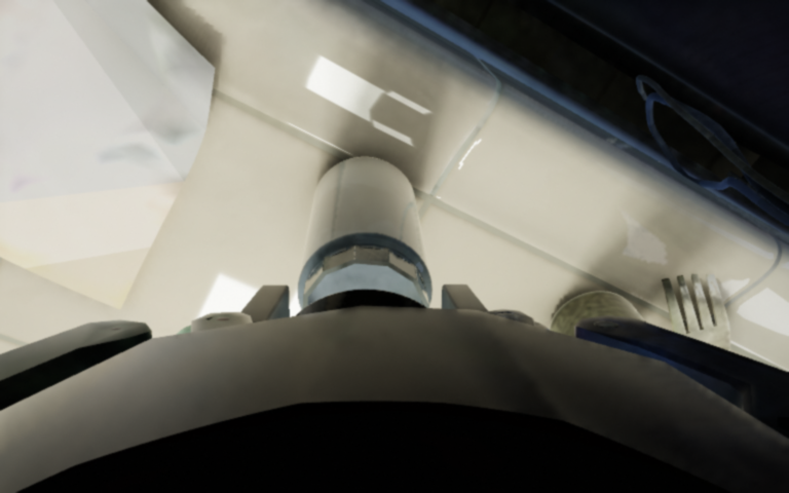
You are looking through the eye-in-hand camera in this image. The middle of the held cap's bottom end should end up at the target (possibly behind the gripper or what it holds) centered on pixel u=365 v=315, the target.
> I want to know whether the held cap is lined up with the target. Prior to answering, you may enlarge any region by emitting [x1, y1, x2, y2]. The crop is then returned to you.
[180, 153, 520, 493]
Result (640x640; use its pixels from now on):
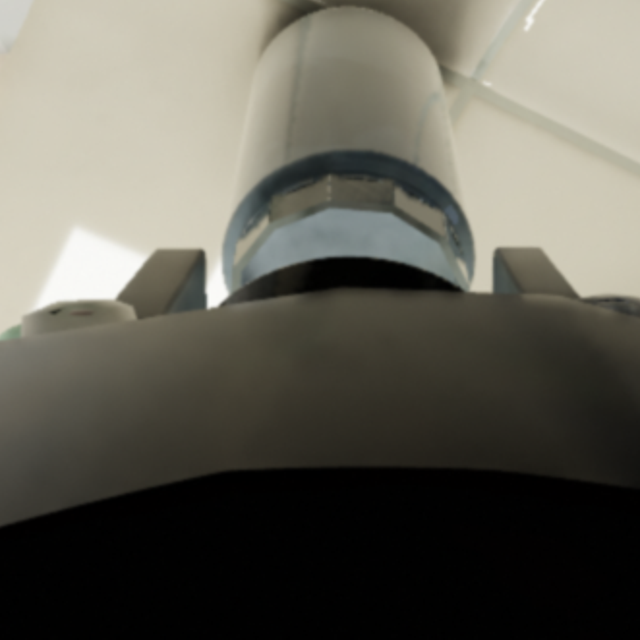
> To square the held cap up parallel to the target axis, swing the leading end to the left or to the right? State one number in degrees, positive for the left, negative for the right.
1
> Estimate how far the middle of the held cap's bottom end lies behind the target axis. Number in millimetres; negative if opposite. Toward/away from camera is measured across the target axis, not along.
-7
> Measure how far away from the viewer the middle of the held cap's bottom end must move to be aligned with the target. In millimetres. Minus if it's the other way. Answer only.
7
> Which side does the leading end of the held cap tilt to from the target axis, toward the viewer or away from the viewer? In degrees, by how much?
1° toward
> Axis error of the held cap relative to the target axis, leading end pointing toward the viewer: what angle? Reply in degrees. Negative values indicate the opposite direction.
1
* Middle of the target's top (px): (349, 305)
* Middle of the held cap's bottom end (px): (350, 397)
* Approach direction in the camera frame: [-0.05, -0.47, 0.88]
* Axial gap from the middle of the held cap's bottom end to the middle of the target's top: 31 mm
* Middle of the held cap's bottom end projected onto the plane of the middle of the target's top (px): (349, 267)
